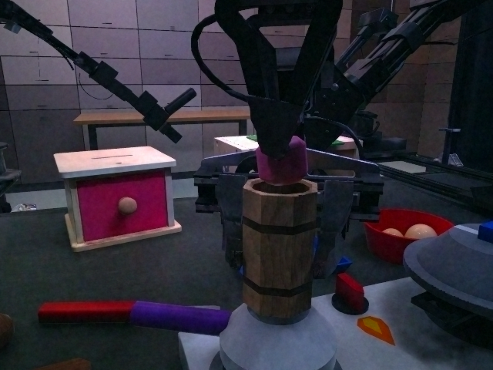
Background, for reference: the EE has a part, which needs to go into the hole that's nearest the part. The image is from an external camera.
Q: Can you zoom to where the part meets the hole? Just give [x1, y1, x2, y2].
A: [230, 120, 360, 250]
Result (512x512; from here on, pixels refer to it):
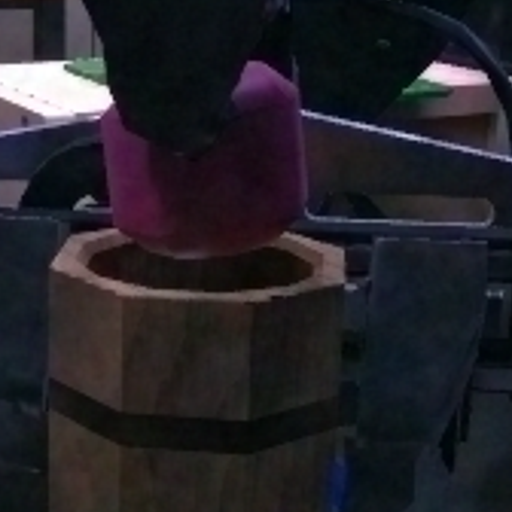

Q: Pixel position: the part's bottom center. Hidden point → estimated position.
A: (214,241)

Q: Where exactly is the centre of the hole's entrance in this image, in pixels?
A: (201,258)

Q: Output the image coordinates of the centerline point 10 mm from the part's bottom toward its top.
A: (207,174)

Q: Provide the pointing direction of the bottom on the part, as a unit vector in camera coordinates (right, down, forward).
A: [0.12, 0.97, 0.23]

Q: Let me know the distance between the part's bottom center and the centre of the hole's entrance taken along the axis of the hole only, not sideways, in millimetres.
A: 2.7

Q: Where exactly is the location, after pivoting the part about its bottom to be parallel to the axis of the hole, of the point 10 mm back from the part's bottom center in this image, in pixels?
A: (216,174)

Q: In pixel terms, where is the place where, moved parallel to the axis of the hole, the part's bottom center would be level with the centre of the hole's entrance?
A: (214,259)

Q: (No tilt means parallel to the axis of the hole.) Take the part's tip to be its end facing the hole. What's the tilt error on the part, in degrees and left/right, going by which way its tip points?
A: 7° right

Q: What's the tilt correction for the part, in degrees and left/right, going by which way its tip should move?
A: 7° left

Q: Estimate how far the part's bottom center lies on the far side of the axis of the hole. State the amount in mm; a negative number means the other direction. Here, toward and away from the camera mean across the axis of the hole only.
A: -0.8

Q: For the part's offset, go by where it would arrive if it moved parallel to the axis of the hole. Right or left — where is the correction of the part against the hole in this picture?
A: Left

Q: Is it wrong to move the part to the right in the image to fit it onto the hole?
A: Yes
